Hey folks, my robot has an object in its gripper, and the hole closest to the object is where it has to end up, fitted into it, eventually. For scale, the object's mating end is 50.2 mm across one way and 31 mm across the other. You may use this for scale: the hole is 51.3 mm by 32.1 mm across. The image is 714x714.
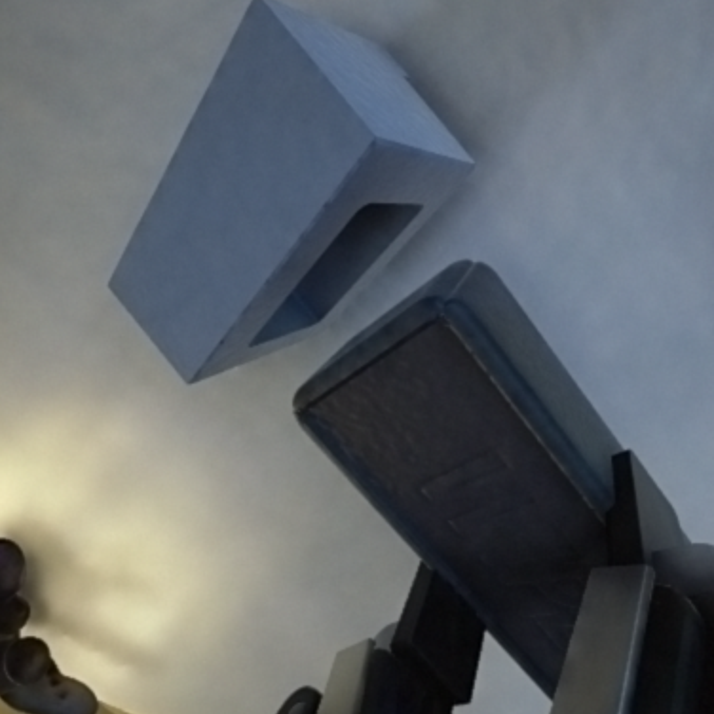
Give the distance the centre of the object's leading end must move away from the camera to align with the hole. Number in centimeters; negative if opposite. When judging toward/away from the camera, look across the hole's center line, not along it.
+1.58
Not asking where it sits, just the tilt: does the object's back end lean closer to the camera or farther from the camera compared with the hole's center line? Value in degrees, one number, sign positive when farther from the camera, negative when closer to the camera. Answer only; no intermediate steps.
+13.3
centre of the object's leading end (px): [376, 323]
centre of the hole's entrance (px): [336, 276]
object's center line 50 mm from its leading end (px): [506, 482]
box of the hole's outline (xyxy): [243, 202, 427, 350]
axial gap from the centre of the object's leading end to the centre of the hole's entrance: 1.88 cm
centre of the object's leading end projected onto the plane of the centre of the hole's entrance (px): [323, 259]
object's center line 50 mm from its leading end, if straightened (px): [519, 497]
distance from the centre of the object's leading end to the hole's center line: 1.58 cm
